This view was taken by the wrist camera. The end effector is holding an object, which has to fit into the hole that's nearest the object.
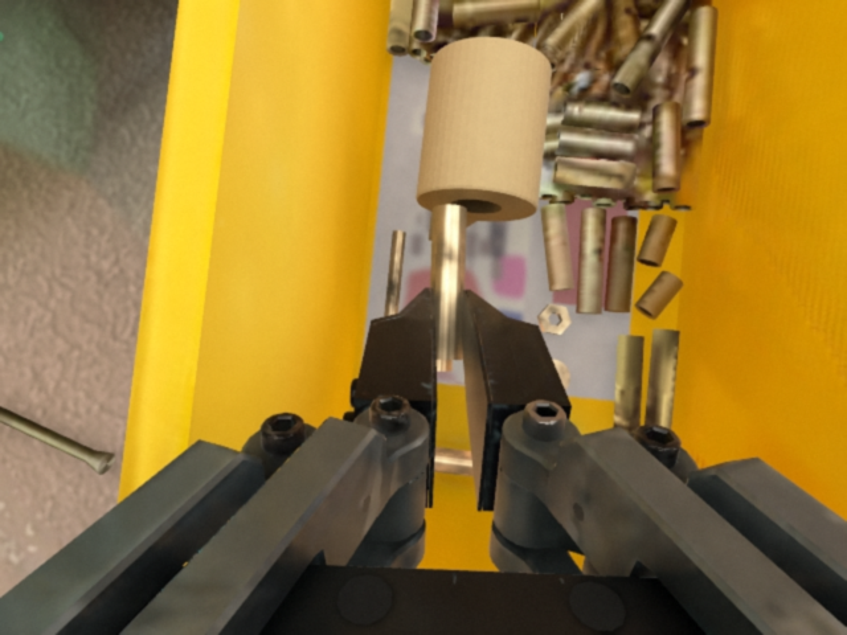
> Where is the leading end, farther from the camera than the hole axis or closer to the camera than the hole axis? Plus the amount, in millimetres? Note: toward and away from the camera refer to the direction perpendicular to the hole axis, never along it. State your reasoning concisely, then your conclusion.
Leading end at [449, 209], hole at [475, 206]
Gap along the axis ≈ 2.4 mm
Pushed straight in, it lands at [450, 199]
Its miss has a component of 4.7 px closer to the camera
Scale that way ≈ 1.06 px/mm
Offset = 4.7 / 1.06 = 4.4 mm
Final answer: Closer, 4.4 mm
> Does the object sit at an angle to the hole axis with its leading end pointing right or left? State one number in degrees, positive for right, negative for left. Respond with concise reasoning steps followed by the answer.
Leading end at [449, 209]
30 mm back along its center line: [446, 330]
If it were straight, that would be at [436, 329]
The difference has a component of 9.9 px right
At about 4.11 px/mm, that's 9.9 / 4.11 = 2.4 mm
Its rear end leans asin(2.4 / 30) = 5° that way, so its leading end points left
Final answer: -5
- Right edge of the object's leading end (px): [466, 209]
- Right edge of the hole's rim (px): [502, 209]
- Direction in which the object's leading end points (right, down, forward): [0.03, -1.00, 0.06]
